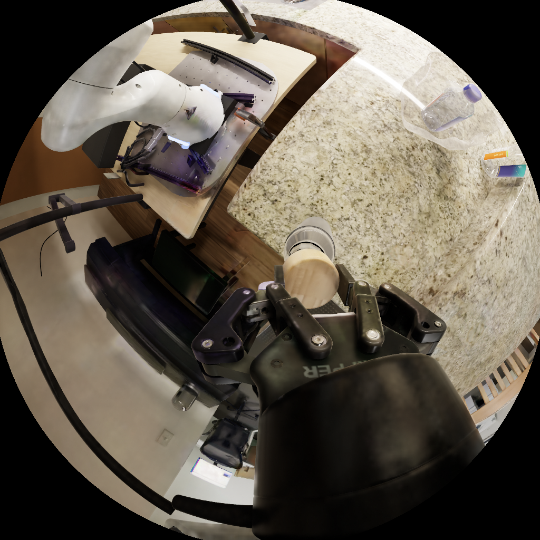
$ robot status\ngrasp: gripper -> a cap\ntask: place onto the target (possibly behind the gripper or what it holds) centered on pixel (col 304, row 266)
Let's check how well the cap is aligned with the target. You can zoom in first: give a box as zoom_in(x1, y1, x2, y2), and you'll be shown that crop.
zoom_in(260, 220, 360, 320)
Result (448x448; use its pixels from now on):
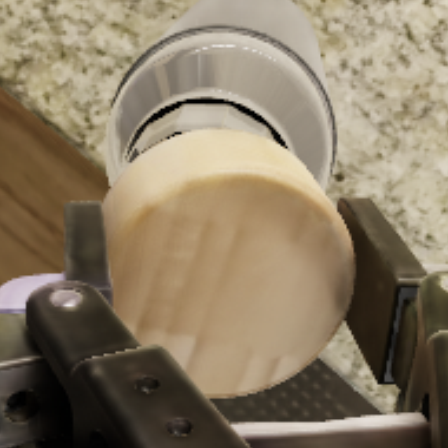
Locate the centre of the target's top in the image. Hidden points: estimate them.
(199, 209)
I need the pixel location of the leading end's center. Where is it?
(212, 240)
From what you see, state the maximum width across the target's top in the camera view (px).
179
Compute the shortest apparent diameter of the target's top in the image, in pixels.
167
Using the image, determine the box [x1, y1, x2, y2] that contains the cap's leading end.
[93, 127, 325, 340]
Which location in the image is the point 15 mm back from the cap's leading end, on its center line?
(224, 273)
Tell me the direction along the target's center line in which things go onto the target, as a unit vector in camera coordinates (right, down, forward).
[0.27, -0.35, 0.90]
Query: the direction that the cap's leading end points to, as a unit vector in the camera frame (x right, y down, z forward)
[0.02, -0.41, 0.91]
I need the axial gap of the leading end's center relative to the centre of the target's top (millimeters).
26
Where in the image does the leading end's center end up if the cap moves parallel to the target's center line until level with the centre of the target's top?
(221, 200)
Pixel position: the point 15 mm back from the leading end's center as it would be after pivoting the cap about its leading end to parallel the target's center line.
(204, 268)
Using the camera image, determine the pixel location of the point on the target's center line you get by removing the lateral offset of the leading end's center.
(186, 249)
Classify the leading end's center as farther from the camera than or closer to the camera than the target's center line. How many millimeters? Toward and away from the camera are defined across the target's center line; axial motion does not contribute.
4 mm closer
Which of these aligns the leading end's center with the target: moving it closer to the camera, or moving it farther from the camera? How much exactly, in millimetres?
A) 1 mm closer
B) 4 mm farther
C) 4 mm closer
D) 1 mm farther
B
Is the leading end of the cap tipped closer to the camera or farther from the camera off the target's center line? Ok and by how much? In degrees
0°
